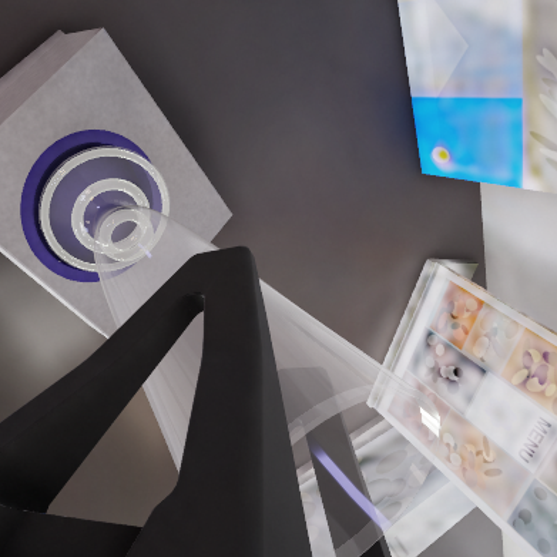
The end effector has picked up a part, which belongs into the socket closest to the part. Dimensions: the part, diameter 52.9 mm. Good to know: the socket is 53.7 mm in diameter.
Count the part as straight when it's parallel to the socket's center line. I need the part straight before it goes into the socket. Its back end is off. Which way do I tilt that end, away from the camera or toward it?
Away from the camera.
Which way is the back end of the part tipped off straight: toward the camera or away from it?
The back end is tipped toward the camera.
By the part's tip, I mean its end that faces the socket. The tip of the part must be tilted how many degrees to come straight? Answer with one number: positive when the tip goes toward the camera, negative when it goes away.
+7.8°
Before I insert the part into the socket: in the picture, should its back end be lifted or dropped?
Lifted
